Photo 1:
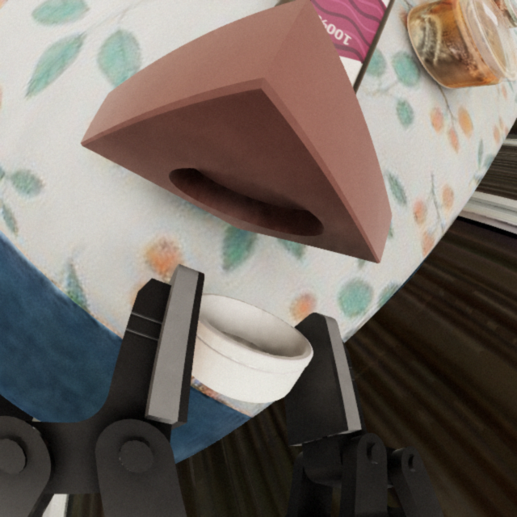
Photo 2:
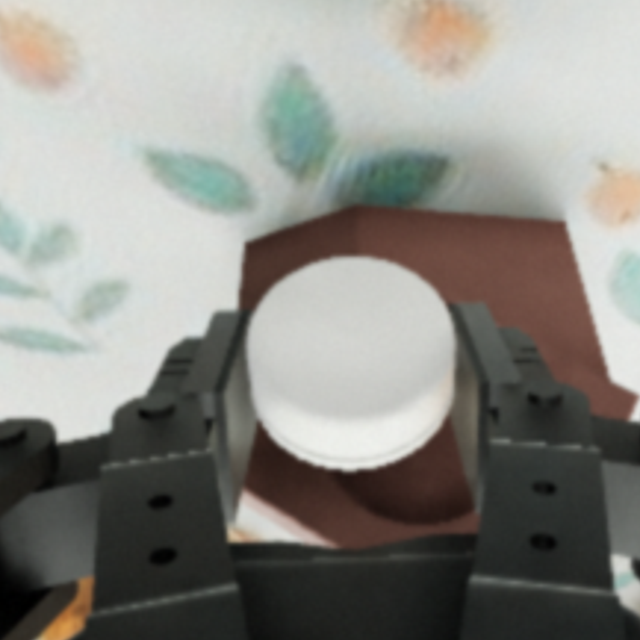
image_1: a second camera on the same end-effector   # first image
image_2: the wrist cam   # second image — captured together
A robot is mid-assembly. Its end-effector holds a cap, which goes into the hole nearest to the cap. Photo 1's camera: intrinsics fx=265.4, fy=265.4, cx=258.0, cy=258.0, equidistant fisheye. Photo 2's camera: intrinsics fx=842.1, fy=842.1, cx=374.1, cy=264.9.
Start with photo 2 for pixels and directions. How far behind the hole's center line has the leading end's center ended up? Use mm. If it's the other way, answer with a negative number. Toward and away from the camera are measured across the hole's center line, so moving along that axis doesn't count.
-1.2
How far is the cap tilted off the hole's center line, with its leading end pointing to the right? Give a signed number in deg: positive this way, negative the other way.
-0.4
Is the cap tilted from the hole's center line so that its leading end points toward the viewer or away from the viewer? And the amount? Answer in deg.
9.5° toward
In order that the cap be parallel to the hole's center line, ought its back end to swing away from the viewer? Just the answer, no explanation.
no
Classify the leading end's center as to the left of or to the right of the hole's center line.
left
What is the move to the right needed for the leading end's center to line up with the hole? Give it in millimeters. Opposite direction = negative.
13.0
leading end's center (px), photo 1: (252, 322)
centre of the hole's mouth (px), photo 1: (245, 206)
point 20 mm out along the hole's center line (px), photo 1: (219, 278)
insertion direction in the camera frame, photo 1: [0.33, -0.94, 0.06]
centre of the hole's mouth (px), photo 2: (418, 422)
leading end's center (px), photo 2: (353, 376)
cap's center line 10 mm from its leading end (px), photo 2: (351, 346)
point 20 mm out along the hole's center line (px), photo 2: (421, 388)
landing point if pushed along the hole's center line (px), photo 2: (358, 428)
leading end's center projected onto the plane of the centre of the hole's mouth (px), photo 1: (287, 224)
